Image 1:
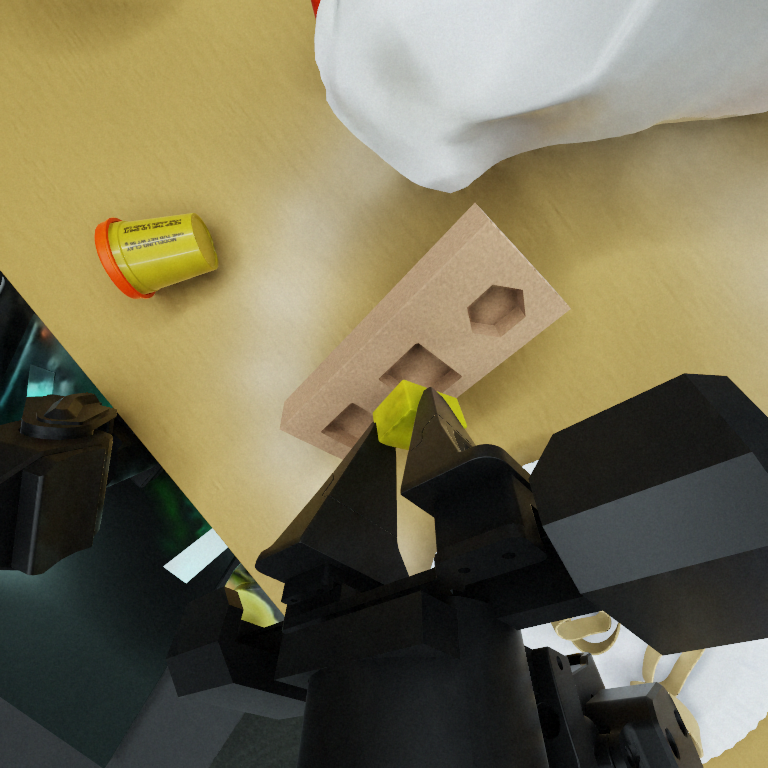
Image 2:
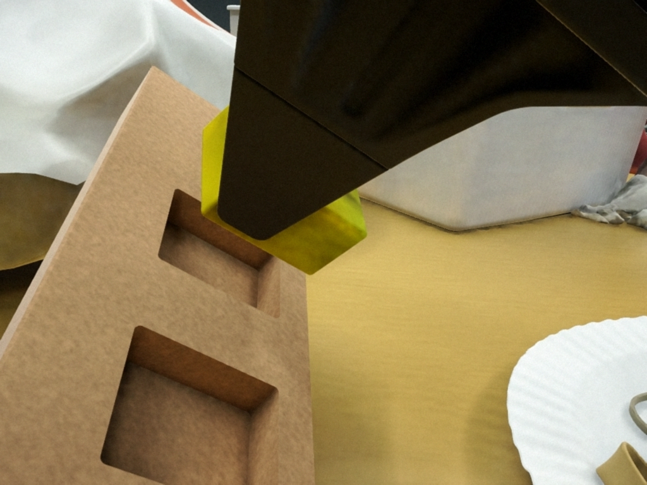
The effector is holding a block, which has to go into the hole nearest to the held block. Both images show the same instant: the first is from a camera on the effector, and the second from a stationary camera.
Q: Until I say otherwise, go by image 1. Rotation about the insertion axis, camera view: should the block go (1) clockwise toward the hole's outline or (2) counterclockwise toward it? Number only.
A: 1
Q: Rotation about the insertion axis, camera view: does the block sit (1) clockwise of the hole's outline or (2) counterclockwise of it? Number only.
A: 2
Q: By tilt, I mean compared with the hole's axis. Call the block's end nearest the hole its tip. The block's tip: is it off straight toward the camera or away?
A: Toward, by 9.2°.
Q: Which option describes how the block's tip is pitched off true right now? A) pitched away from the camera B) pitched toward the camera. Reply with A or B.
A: B
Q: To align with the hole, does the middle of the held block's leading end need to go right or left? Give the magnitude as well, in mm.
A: Right, 5.7 mm
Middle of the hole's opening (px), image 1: (420, 377)
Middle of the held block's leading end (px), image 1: (414, 404)
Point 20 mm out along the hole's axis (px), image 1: (426, 404)
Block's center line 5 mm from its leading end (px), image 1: (415, 413)
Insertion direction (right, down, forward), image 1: [-0.07, -0.65, 0.76]
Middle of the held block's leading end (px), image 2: (256, 204)
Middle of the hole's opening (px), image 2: (226, 251)
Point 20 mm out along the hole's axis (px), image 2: (272, 197)
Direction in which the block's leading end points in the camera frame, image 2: [-0.72, 0.51, 0.46]
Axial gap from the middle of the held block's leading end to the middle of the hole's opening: 18.8 mm
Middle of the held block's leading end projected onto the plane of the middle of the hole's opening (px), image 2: (211, 256)
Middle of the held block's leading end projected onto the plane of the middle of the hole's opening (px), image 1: (409, 379)
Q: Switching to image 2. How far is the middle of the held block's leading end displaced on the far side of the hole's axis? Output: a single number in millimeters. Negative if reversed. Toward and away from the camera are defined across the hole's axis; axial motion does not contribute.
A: -5.4
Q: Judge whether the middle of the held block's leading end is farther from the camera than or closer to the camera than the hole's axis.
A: Closer
